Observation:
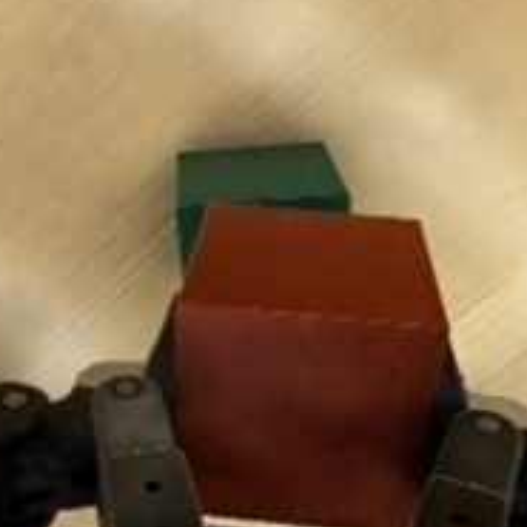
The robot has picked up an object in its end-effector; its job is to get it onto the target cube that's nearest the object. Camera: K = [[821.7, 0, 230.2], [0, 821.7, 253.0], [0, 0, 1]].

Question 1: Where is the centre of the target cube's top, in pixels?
(267, 279)
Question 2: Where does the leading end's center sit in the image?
(305, 303)
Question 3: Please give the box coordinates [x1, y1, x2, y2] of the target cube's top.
[174, 193, 352, 359]
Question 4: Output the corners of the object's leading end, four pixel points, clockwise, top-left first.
(208, 201), (421, 217), (393, 396), (202, 379)
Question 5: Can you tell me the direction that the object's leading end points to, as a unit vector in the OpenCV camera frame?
[0.10, -0.42, 0.90]
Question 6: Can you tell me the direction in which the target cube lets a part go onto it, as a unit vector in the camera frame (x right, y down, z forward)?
[-0.06, -0.42, 0.90]
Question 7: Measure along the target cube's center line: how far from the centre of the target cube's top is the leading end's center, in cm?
1.31 cm
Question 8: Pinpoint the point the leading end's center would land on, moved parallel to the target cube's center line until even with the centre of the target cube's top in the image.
(298, 279)
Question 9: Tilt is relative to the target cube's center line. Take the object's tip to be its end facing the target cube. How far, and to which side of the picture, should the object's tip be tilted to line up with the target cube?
9° to the left
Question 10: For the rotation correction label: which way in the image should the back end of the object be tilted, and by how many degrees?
Right, 9°
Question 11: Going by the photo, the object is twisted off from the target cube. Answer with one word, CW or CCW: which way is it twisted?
CW
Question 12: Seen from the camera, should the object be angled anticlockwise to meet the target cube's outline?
Yes
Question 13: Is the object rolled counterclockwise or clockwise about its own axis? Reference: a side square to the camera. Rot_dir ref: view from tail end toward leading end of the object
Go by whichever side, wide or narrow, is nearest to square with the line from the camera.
Clockwise
